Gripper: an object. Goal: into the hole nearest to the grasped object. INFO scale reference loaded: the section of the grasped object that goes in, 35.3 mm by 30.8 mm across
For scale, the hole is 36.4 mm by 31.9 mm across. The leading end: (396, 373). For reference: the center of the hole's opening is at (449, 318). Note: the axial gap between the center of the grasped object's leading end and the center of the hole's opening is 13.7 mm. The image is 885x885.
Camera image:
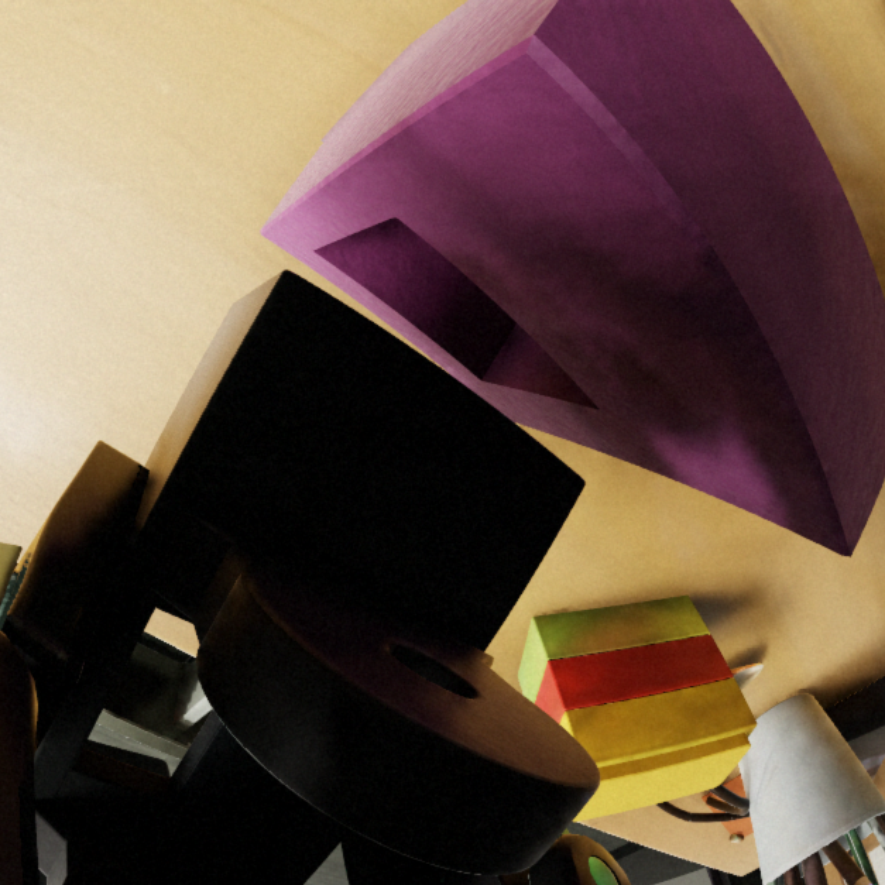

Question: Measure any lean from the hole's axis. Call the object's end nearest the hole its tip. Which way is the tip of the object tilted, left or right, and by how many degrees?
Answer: Left, 4 degrees

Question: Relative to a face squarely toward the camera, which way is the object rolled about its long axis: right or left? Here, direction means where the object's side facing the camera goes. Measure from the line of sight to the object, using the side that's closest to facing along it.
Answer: Right

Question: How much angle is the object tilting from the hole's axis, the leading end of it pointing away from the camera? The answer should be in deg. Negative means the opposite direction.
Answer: 1

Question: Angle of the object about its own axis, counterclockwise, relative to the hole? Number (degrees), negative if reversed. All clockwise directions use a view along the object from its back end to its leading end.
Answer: 2

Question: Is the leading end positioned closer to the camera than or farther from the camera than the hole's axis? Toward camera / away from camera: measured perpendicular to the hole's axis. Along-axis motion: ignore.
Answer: Closer

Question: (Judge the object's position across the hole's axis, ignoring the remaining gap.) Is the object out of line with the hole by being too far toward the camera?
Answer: Yes

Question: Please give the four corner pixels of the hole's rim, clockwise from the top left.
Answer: (312, 250), (395, 216), (602, 410), (479, 380)

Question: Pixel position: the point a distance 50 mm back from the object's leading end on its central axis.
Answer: (182, 742)

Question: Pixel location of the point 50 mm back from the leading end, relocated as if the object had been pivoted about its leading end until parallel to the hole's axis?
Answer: (161, 724)

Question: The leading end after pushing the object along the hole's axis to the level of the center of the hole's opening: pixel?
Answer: (460, 274)

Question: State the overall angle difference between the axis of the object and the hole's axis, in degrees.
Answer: 4°
